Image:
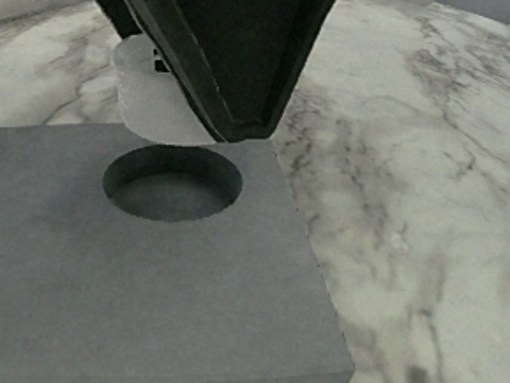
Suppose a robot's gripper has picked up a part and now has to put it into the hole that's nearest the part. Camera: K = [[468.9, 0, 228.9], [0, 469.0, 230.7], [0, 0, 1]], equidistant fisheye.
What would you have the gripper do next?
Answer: Swing the part's tail end 3° right and 2° away from the camera, pivoting on its lower end. Shift the part 4 mm left and 2 mm toward the camera. Then push it straight in.
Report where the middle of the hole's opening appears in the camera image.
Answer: (172, 177)
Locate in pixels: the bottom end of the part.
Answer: (191, 112)
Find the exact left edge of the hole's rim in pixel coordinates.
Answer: (102, 177)
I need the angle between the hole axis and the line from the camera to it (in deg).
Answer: 57°
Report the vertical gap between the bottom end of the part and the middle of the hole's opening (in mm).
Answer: 15 mm
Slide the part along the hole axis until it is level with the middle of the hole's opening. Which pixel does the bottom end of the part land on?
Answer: (189, 173)
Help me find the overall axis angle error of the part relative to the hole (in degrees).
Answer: 4°
